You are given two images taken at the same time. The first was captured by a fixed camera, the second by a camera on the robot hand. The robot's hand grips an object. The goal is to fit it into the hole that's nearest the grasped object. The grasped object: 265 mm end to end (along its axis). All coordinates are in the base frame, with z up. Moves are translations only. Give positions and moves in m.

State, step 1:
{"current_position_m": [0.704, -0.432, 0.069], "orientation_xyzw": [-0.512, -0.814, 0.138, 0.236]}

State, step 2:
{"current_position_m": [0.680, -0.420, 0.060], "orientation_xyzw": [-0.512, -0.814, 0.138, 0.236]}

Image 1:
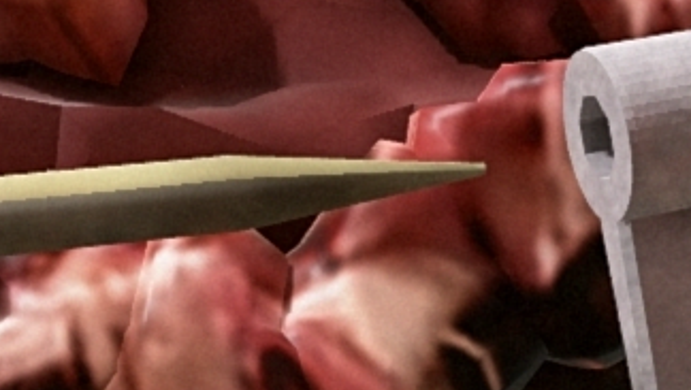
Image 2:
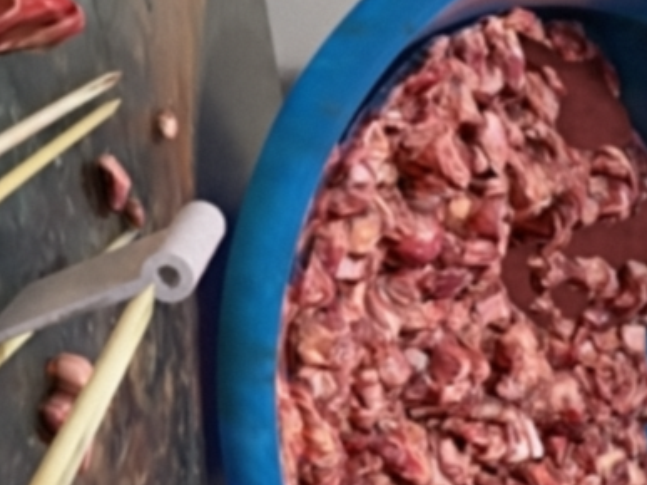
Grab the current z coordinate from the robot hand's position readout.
0.060 m

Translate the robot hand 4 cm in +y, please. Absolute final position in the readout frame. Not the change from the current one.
[0.680, -0.380, 0.060]
